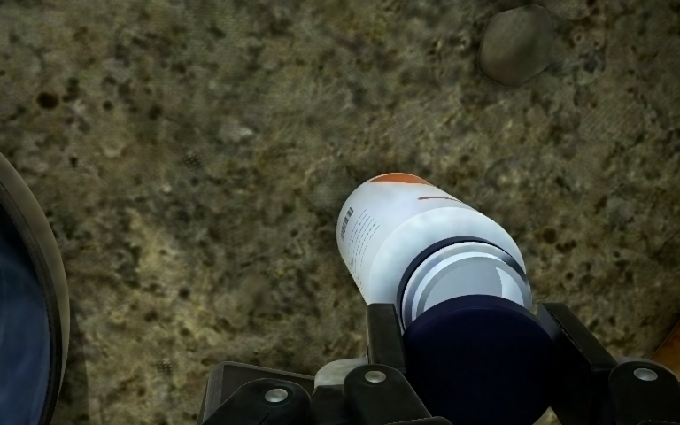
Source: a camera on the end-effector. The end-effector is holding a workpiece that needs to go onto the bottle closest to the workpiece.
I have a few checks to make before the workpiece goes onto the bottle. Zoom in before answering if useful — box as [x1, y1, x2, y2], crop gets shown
[310, 145, 590, 425]
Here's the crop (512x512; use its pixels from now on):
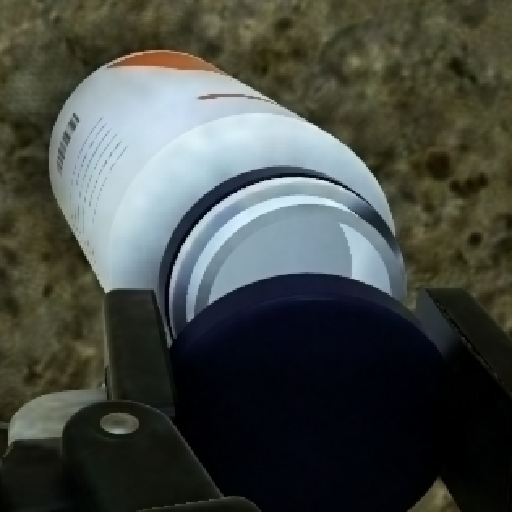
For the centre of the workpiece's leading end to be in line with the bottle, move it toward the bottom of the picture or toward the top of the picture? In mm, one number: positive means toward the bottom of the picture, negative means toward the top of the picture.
-4.0
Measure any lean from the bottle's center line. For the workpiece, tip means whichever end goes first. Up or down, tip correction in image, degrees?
Down 8.0°
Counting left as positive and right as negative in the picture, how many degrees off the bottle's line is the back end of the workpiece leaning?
8.3°
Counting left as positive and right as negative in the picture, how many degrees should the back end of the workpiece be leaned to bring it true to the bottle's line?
-8.3°
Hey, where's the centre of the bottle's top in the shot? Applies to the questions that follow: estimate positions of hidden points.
x=300, y=308
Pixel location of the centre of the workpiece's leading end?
x=298, y=402
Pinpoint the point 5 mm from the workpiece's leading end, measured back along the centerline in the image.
x=305, y=424
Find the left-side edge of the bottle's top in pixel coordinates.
x=193, y=314
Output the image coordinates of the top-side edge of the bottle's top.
x=305, y=202
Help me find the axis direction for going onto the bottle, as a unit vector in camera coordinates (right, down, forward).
[-0.14, -0.21, 0.97]
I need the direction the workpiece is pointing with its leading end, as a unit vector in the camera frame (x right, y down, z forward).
[0.00, -0.34, 0.94]
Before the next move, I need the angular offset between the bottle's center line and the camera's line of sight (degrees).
28.8°
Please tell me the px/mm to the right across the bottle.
6.4
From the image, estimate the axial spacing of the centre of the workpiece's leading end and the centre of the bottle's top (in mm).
22.7 mm
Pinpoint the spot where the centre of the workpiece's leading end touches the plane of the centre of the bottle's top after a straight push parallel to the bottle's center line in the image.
x=246, y=336
